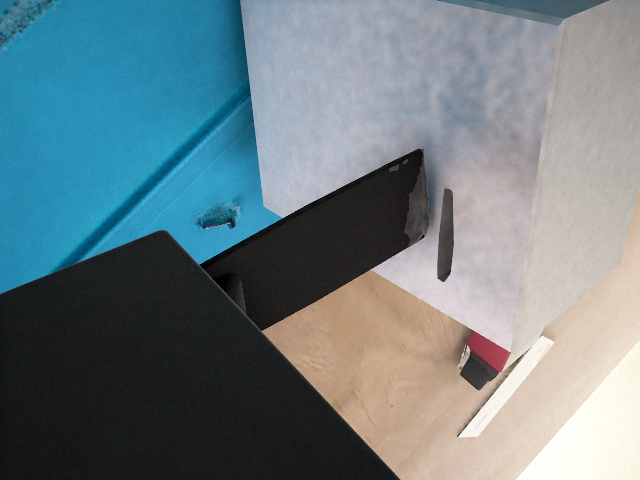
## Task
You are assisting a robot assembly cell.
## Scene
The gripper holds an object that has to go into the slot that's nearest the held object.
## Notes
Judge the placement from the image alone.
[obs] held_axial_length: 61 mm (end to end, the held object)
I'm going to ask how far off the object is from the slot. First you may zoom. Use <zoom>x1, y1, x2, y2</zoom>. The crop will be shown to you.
<zoom>230, 10, 570, 350</zoom>
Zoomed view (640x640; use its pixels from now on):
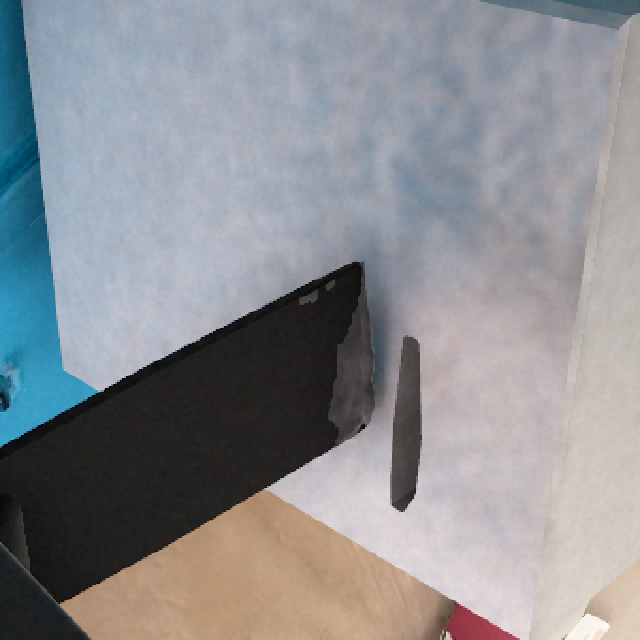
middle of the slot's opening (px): (407,429)
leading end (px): (373,344)
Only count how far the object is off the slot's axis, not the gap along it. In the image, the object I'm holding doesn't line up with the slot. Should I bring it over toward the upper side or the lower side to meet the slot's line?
lower
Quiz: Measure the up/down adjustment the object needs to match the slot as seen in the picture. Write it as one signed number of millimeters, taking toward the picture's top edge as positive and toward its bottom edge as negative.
-7 mm
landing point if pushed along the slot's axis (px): (379,341)
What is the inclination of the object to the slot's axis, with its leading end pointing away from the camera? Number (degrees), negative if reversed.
-1
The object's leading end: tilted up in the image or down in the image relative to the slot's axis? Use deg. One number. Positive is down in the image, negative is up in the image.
0
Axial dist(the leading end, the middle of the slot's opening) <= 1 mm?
yes
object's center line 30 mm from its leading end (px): (44,527)
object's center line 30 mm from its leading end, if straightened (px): (48,524)
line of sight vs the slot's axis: 49°
